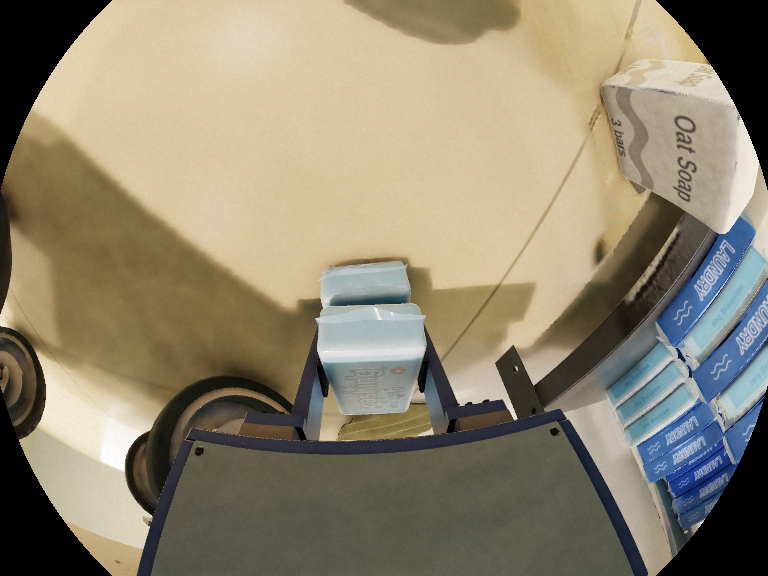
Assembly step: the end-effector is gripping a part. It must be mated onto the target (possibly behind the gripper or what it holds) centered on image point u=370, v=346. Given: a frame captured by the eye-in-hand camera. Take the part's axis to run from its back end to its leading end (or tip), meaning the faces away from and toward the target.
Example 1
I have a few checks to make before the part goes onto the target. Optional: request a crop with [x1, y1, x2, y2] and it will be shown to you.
[230, 230, 440, 440]
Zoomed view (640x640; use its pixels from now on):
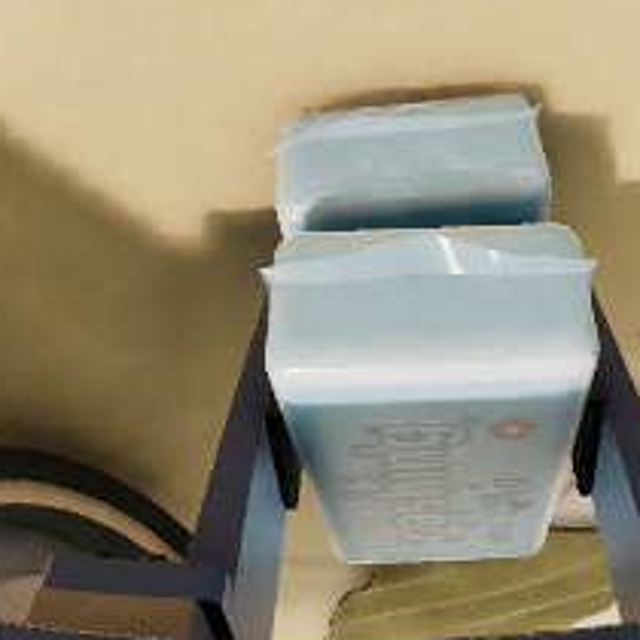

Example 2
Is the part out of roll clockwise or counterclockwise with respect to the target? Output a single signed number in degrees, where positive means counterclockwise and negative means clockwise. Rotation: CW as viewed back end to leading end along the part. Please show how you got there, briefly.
Across its leading end, its midline runs from (316, 371) to (545, 361)
Matched to the target, that would run from (317, 373) to (545, 360)
So it's rolled about 2° clockwise
So: -2

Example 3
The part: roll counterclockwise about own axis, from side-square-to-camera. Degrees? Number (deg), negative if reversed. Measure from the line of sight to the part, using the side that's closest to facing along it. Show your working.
Across its leading end, its midline runs from (316, 371) to (545, 361)
Square to the camera, that would run from (316, 371) to (545, 361)
So it's rolled about 0°
So: 0

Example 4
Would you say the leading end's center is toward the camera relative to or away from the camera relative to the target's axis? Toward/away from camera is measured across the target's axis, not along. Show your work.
Leading end at (431, 367), target at (429, 354)
Gap along the axis ≈ 5.8 mm
Pushed straight on, it lands at (428, 346)
Its miss has a component of 8.3 px toward the camera
Scale that way ≈ 2.7 px/mm
Offset = 8.3 / 2.7 = 3.1 mm
So: toward

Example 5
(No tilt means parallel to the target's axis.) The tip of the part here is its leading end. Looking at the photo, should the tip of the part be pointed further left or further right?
It should be pointed further left.

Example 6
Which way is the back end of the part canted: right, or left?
It's canted left.

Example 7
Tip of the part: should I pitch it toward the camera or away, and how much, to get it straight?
Away, 4°
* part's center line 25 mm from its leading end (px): (436, 476)
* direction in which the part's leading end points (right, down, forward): [-0.07, -0.72, 0.69]
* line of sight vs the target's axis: 54°
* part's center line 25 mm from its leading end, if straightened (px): (445, 471)
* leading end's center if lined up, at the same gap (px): (432, 375)
